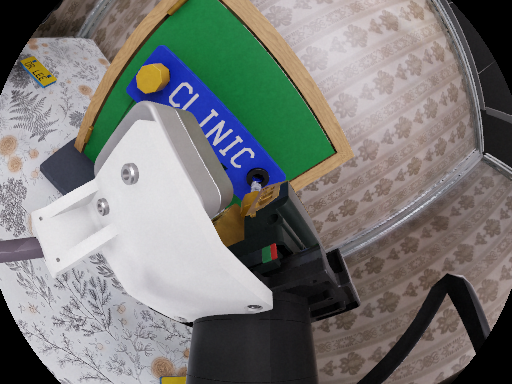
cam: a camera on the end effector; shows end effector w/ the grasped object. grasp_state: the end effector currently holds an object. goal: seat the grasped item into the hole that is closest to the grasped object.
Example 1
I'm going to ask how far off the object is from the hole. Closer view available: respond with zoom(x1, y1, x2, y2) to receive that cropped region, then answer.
zoom(220, 140, 320, 240)
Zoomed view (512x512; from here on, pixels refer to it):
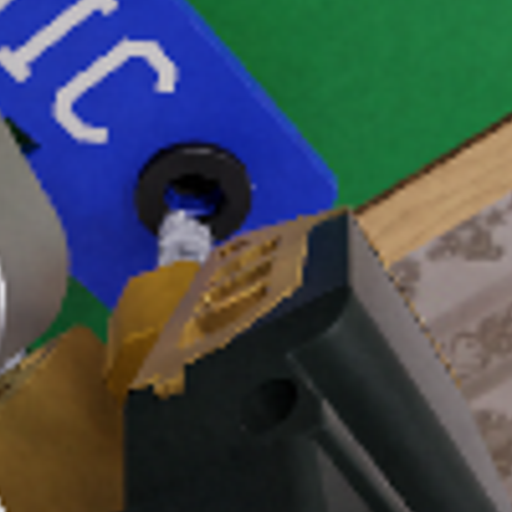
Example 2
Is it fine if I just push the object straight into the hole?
Not yet. Tilt the object's back end 3.1° away from the camera, pivoting on its leading end. Move the object 2.0 mm right. Then push it straight in.
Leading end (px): (184, 230)
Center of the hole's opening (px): (193, 200)
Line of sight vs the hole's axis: 34.0°
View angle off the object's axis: 32.6°
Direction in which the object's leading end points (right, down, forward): [-0.01, -0.57, 0.82]
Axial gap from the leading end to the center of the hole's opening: 9.8 mm
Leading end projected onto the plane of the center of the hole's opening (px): (183, 202)
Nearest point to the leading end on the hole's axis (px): (194, 229)
